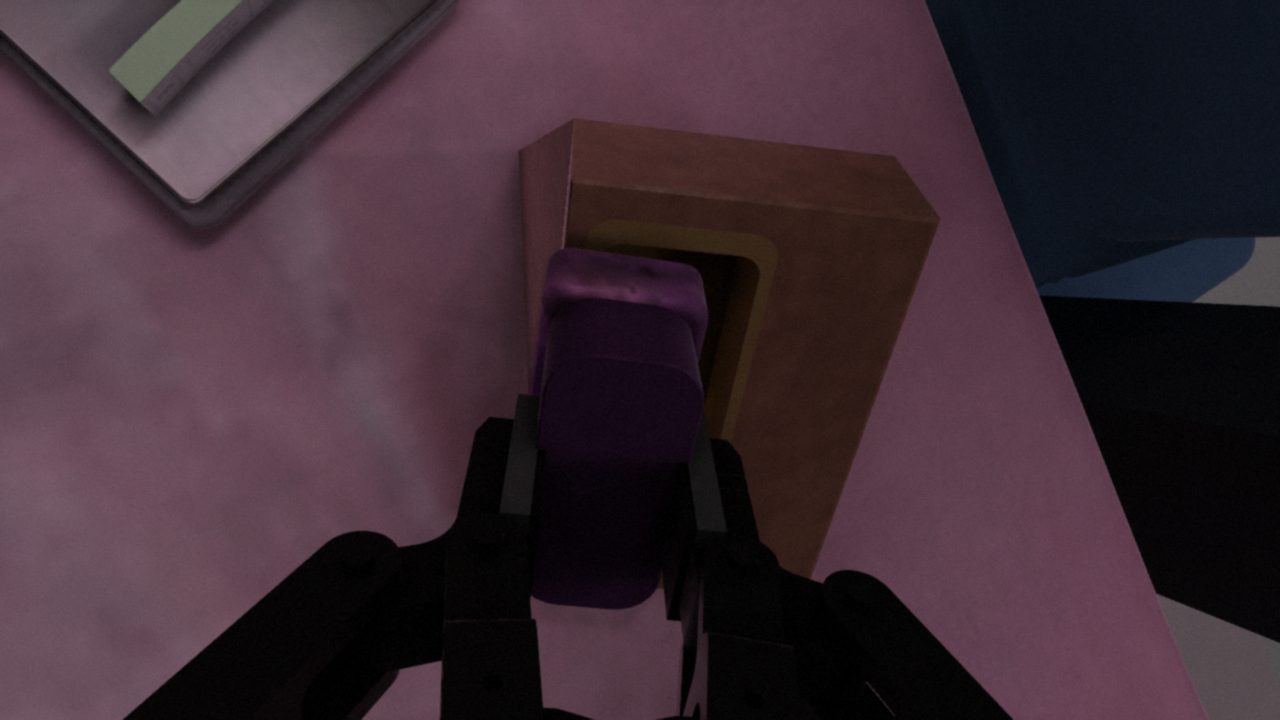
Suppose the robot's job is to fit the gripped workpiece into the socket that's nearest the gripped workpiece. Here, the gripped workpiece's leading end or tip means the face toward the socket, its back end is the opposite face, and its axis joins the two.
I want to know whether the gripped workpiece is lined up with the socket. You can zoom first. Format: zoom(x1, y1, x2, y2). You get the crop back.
zoom(350, 140, 920, 710)
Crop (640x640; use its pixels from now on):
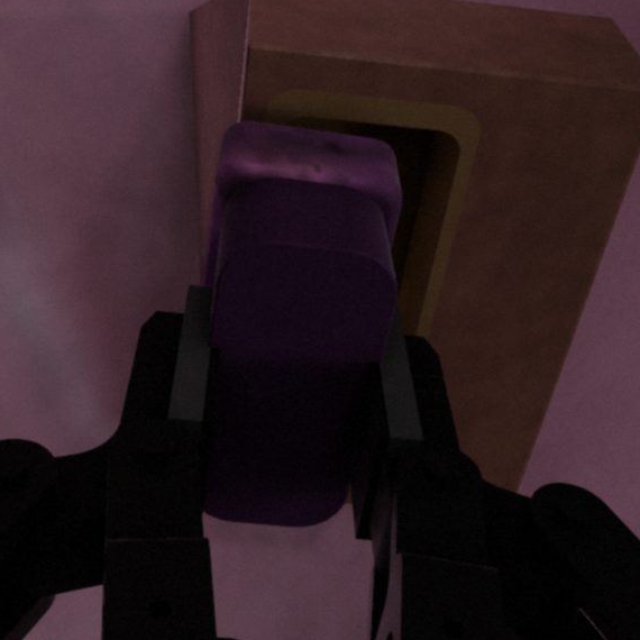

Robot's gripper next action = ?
Swing the gripped workpiece's back end 3° further from the camera, pivoting on its leading end. Turn it 2° anticlockwise, as seen from its back end. Move the gripped workpiece 13 mm to the right and 6 mm further from the camera. Then guide it straight in.

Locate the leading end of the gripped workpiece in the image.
(287, 268)

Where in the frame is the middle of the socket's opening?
(348, 262)

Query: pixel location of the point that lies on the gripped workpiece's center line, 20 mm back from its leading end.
(288, 327)

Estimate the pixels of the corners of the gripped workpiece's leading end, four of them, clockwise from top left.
(226, 114), (398, 138), (337, 397), (190, 382)

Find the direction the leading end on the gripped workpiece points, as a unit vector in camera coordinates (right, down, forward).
[-0.05, -0.52, 0.85]

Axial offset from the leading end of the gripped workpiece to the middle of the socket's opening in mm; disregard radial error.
9 mm

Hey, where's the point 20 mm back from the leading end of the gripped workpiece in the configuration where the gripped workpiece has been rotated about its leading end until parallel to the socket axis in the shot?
(288, 332)

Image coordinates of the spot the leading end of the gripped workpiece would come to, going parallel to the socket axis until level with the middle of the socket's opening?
(286, 242)

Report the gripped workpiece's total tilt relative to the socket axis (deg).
3
